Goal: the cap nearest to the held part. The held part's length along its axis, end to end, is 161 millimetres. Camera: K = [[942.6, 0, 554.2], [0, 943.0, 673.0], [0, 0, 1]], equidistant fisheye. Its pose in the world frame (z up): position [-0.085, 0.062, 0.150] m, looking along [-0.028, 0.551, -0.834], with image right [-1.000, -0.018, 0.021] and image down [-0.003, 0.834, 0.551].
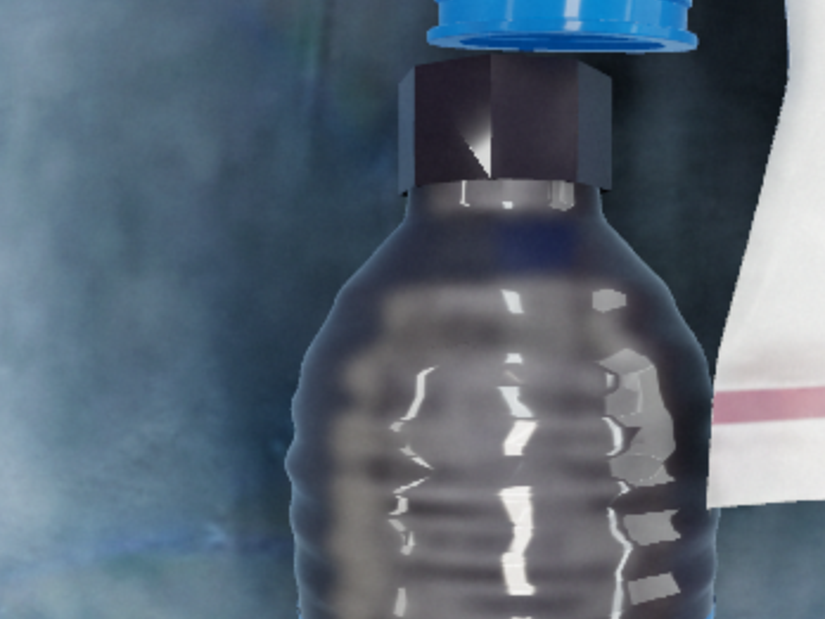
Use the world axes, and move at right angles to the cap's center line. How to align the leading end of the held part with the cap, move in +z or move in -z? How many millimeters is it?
Can't tell exactly from this view: probably between 1 mm -z and 14 mm +z. I'd look again from closer, or from another side.
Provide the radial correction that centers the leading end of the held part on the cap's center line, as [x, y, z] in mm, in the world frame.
[-7.0, 0.0, 0.9]
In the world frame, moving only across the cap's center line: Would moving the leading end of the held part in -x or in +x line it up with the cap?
-x
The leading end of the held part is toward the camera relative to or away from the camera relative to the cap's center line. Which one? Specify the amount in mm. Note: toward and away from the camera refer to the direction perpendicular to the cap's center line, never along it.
Hard to tell from this view: probably between 2 mm toward and 13 mm away. I'd look again from closer, or from another side.
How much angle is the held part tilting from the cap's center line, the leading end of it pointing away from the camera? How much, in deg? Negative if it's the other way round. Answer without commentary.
11
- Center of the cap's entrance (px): [562, 42]
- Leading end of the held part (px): [504, 78]
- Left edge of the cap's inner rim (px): [458, 42]
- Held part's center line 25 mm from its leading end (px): [503, 270]
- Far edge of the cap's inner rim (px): [559, 49]
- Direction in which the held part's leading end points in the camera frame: [0.00, -0.92, -0.39]
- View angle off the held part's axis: 77 degrees
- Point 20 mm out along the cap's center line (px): [559, 196]
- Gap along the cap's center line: 5 mm
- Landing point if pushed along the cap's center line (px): [504, 42]
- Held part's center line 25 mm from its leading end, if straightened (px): [503, 268]
